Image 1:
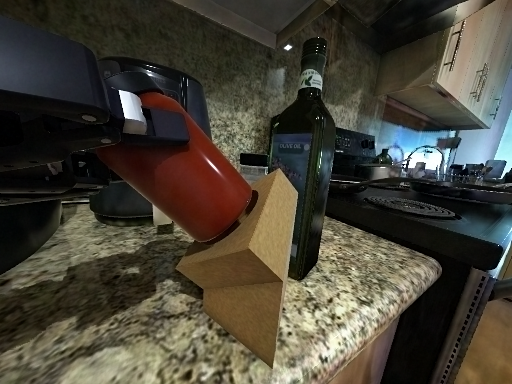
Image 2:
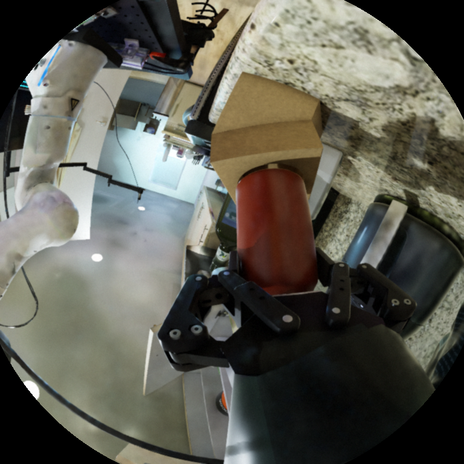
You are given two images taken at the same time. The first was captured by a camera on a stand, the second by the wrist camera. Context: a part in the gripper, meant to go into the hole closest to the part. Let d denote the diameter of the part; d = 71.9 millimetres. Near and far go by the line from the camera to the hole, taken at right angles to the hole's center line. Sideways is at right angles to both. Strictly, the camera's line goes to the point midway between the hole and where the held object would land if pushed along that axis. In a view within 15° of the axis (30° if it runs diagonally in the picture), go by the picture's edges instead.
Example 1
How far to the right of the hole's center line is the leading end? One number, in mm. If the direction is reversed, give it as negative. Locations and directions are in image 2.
-1.6
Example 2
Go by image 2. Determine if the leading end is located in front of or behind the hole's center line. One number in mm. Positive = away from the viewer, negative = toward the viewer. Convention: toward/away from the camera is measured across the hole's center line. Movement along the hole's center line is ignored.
-4.5
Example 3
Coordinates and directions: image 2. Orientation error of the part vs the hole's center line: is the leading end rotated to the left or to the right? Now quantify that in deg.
0°
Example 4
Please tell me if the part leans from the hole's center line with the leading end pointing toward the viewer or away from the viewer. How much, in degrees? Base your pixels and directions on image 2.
Away, 1°
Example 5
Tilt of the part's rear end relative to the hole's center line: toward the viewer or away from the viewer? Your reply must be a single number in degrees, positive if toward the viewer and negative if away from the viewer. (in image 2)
1
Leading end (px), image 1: (225, 213)
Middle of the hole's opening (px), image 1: (230, 214)
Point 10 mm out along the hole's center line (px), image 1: (223, 208)
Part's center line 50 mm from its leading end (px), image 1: (187, 175)
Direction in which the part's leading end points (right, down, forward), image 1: [0.61, 0.71, 0.34]
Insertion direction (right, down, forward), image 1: [0.62, 0.72, 0.32]
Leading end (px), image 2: (270, 186)
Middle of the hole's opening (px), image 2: (271, 184)
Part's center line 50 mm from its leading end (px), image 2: (274, 232)
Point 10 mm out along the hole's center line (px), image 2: (272, 192)
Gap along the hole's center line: 5.7 mm
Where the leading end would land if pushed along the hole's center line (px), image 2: (269, 182)
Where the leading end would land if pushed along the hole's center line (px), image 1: (229, 217)
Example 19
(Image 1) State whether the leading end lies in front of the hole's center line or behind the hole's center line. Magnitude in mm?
In front, 4.2 mm
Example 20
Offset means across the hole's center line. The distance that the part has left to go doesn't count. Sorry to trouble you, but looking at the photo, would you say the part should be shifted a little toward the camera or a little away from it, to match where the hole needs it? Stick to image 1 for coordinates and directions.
away
